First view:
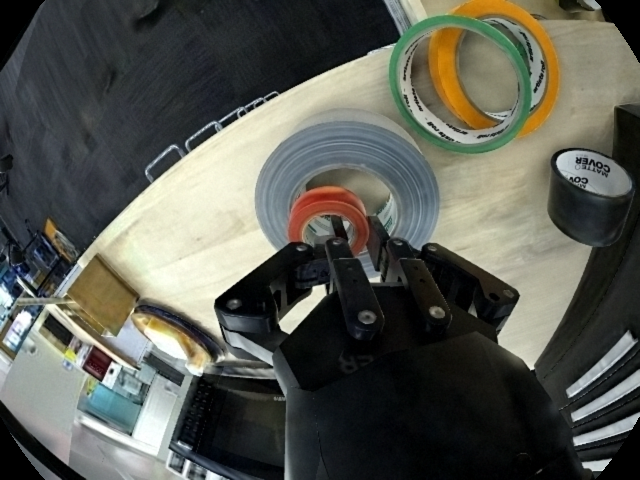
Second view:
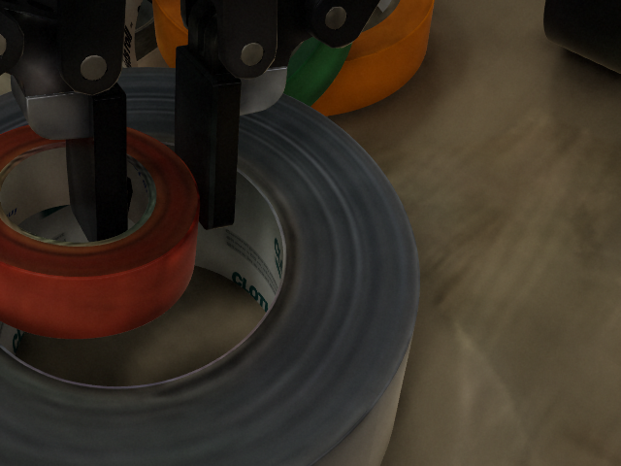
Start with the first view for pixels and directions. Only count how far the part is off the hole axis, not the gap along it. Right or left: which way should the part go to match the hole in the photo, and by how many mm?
Right, 11.8 mm
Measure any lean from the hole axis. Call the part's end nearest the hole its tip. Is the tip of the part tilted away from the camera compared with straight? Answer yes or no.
yes
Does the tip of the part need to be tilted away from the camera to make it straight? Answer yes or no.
no
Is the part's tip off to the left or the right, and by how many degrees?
The left, 8.9°
